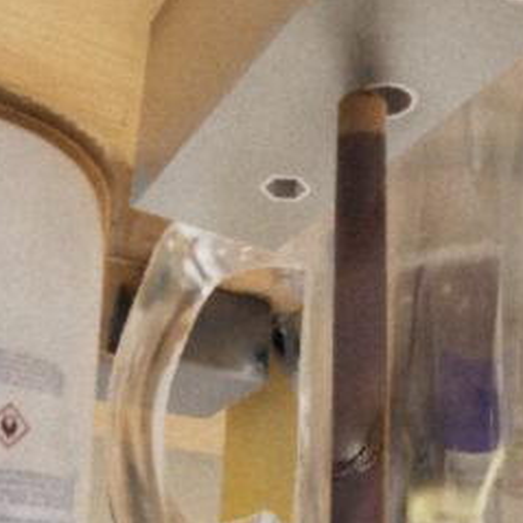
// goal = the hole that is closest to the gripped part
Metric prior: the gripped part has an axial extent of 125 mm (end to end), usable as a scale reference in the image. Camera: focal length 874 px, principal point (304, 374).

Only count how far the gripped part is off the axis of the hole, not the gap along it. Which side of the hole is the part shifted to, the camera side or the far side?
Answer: The camera side, 3 mm.

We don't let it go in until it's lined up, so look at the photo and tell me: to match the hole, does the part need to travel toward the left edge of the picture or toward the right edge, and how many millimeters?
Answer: Toward the right edge, 4 mm

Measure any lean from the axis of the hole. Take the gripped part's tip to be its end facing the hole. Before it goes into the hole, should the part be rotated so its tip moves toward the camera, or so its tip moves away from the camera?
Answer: It should be rotated so its tip moves toward the camera.

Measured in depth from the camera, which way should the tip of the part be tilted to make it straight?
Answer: Toward the camera

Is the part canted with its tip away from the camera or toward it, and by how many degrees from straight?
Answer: Tip away from the camera, 3°
